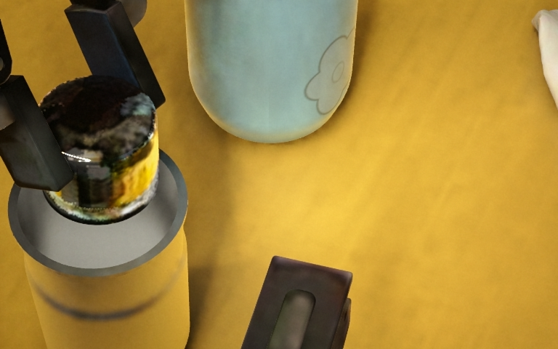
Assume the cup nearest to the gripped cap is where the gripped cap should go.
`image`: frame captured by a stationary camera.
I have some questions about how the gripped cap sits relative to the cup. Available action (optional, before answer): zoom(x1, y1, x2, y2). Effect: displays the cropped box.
zoom(0, 39, 310, 349)
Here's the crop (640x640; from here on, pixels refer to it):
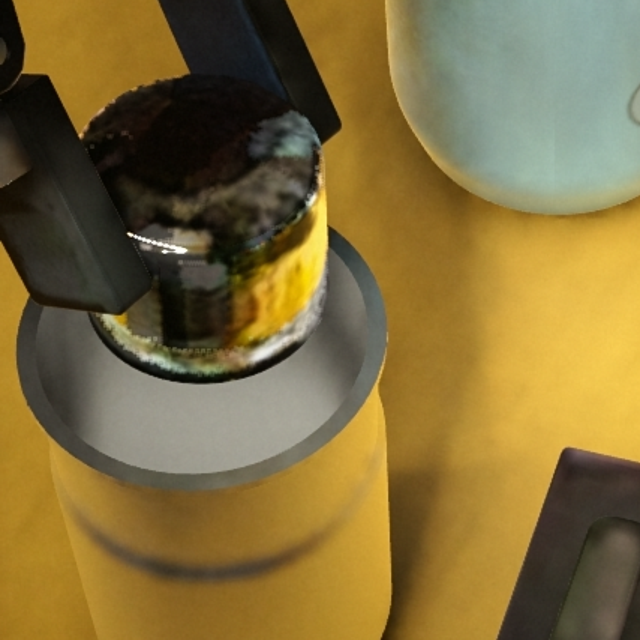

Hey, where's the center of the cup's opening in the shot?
(202, 338)

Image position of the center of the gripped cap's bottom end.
(208, 292)

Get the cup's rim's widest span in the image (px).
332

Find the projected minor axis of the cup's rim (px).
264

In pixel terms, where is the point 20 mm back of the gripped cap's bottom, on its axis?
(198, 205)

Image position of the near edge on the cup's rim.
(224, 475)

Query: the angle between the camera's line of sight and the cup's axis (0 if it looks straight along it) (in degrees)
37

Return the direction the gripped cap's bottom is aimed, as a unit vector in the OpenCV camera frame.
[-0.03, 0.65, 0.76]

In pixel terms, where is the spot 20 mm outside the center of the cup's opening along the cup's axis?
(190, 260)

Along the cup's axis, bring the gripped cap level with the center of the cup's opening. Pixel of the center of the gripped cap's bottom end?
(212, 319)

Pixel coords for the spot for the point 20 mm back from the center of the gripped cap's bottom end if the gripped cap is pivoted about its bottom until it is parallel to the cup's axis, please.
(195, 210)

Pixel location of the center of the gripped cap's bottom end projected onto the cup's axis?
(198, 311)

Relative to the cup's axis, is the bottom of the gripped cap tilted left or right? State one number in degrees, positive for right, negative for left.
-2

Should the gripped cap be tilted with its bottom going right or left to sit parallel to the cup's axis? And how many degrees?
2° right

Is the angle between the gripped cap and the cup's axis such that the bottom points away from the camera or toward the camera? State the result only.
Toward

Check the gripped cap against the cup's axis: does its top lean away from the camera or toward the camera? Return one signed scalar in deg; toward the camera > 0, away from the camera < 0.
-3

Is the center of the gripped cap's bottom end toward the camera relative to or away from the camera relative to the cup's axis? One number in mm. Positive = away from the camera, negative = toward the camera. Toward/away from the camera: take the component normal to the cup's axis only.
+3.3

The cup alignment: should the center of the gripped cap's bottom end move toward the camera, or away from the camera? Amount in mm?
3.3 mm toward

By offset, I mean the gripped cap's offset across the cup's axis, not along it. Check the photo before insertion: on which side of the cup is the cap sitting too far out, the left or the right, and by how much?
The right, 2.0 mm
